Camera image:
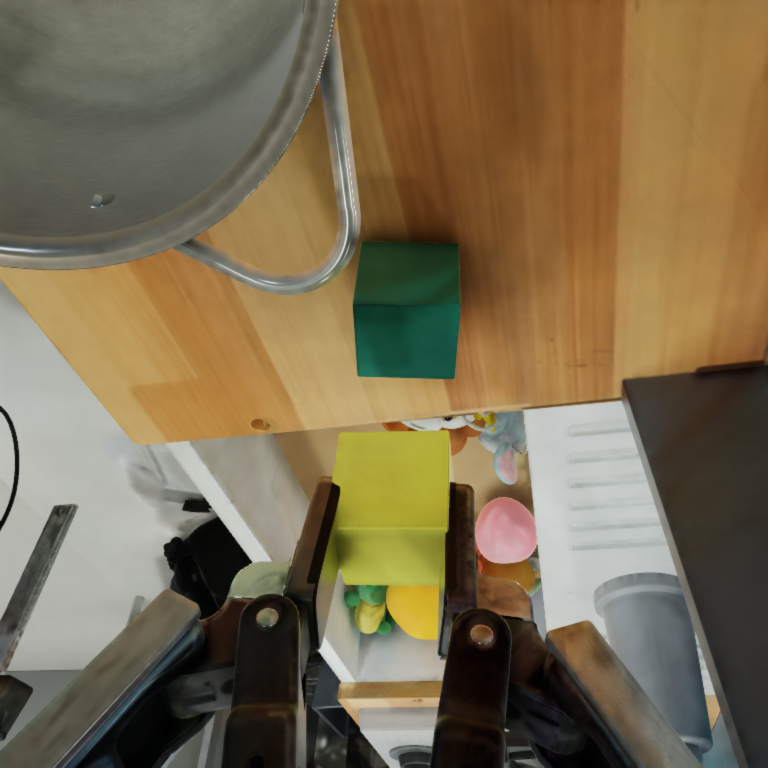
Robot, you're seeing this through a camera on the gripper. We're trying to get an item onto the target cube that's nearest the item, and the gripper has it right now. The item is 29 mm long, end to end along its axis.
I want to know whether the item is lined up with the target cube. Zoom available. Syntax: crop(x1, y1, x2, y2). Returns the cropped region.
crop(240, 130, 680, 570)
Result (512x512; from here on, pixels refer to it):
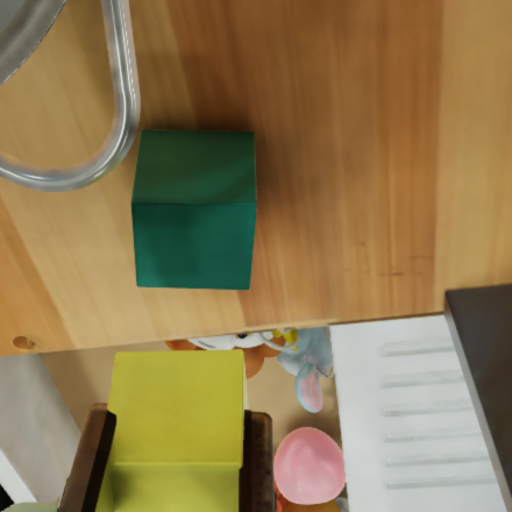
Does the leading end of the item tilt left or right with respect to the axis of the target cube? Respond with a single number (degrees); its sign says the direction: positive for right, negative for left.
+1
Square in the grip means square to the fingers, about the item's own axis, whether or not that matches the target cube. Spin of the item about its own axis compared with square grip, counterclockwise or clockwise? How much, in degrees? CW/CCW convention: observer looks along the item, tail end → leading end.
counterclockwise, 7 degrees
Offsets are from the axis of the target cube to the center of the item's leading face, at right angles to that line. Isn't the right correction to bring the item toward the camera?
Yes
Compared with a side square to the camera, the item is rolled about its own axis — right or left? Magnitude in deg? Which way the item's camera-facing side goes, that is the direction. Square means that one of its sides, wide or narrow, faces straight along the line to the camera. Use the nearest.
left, 9 degrees
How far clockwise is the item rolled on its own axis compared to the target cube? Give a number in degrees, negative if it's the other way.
-6
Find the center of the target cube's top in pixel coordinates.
[193, 249]
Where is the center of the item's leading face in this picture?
[185, 387]
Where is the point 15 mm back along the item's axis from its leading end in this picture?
[181, 441]
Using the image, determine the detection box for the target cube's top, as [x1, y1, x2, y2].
[129, 201, 257, 291]
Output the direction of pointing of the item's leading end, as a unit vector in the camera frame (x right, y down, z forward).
[0.08, -0.73, 0.67]
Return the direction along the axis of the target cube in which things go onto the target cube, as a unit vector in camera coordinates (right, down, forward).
[0.06, -0.73, 0.68]
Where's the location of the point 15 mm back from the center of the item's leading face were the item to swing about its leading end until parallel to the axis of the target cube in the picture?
[182, 441]
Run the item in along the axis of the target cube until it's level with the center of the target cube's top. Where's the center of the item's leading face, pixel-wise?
[190, 298]
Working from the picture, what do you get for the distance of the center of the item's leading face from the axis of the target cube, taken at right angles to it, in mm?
17.9 mm
